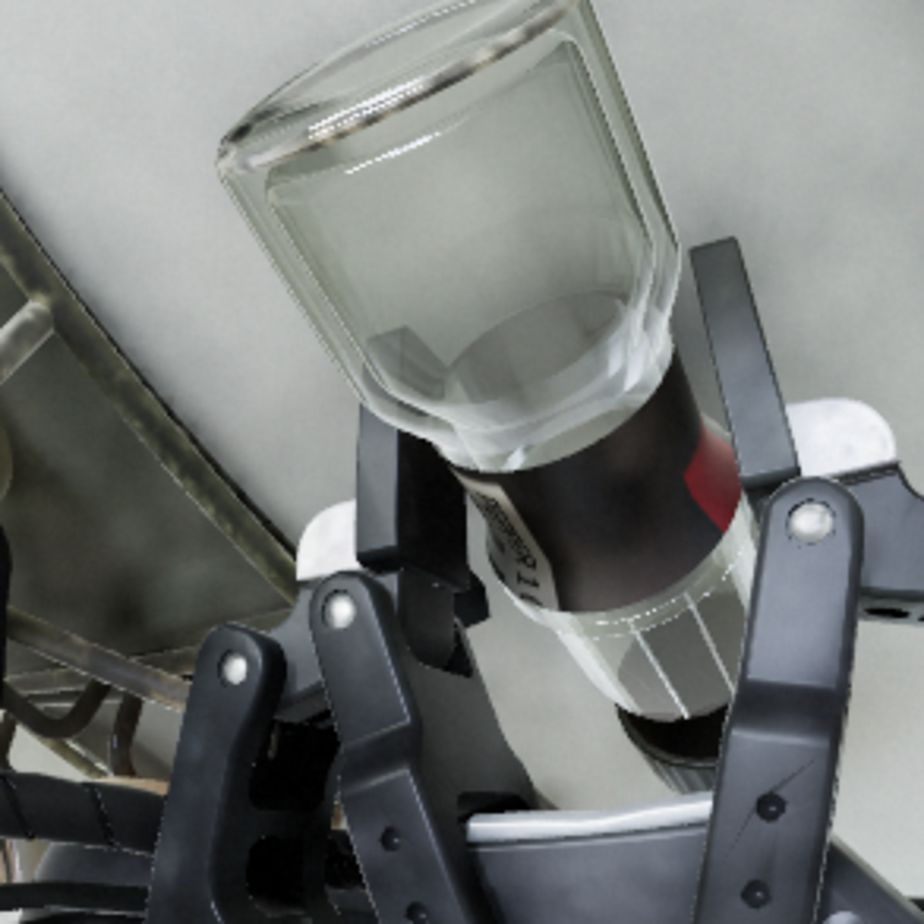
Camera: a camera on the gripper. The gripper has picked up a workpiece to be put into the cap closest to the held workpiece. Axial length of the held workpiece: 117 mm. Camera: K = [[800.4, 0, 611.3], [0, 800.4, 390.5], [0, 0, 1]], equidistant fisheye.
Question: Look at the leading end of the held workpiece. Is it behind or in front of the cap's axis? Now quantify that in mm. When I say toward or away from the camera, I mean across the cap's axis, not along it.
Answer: 2.1 mm behind

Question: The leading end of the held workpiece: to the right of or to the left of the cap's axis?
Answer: Left

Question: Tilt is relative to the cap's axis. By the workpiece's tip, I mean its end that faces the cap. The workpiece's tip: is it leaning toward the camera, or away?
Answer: away

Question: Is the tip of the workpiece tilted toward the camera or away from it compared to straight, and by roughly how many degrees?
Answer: Away from the camera, 3°

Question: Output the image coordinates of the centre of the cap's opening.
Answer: [712, 673]

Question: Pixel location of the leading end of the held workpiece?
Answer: [681, 637]

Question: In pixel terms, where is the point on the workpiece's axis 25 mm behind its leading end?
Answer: [642, 562]

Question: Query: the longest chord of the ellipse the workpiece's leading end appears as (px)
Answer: 186

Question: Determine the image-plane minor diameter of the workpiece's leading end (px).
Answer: 151

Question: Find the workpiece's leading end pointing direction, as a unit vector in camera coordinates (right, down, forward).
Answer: [0.33, 0.73, 0.60]

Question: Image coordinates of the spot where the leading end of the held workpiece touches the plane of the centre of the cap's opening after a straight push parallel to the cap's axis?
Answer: [698, 671]

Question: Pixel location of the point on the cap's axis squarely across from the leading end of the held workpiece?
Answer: [696, 639]
